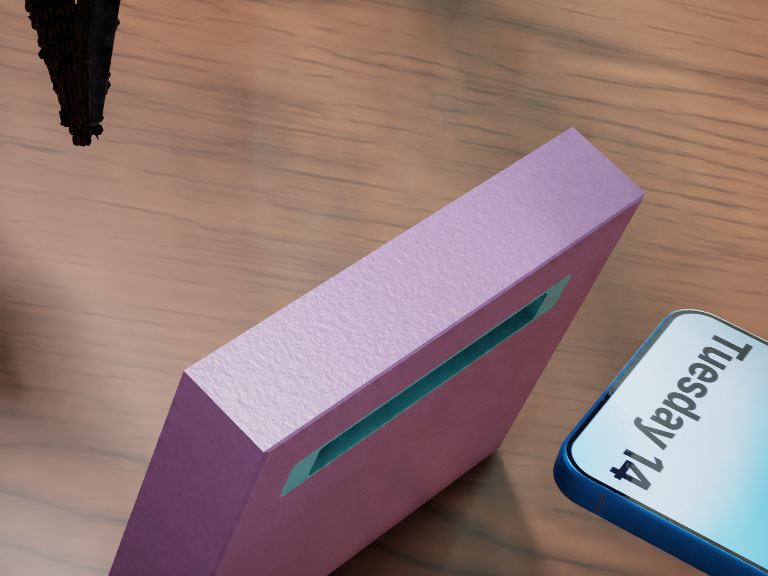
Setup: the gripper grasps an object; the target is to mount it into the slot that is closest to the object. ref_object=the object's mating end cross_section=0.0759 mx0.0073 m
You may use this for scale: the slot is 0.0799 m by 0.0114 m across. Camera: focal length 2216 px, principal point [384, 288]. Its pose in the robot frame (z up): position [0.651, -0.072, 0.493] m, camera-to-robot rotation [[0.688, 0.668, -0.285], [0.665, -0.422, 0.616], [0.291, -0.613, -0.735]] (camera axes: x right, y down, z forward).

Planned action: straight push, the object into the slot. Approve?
No. Tilt the object's rear end 16° toward the bottom of the picture, pivoting on its leading end. Twist it 9° anticlockwise, as seen from its rear end. Move the object 27.3 mm toward the bottom of the picture and 16.3 mm further from the camera. Then push it straight in.
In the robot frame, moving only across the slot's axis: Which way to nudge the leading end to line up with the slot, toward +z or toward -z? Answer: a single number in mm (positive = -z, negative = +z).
30.1
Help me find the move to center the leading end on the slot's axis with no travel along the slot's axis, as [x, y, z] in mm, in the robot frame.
[0.0, -10.1, -30.1]
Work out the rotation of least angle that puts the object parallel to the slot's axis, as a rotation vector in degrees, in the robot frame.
[0, 10, -12]
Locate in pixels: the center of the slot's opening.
[433, 380]
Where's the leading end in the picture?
[612, 385]
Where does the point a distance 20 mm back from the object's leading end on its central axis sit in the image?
[693, 427]
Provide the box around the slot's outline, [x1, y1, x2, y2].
[307, 290, 549, 477]
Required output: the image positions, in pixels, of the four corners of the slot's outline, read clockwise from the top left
[320, 448], [549, 290], [533, 318], [307, 477]
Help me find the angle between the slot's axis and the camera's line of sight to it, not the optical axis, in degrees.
76
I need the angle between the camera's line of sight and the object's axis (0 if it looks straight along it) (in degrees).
81
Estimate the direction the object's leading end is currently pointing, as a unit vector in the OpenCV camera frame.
[-0.85, -0.44, 0.27]
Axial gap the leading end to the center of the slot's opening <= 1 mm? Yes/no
no
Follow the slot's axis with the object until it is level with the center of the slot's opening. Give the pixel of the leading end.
[503, 281]
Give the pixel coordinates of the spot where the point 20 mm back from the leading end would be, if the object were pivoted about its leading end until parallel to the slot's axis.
[678, 447]
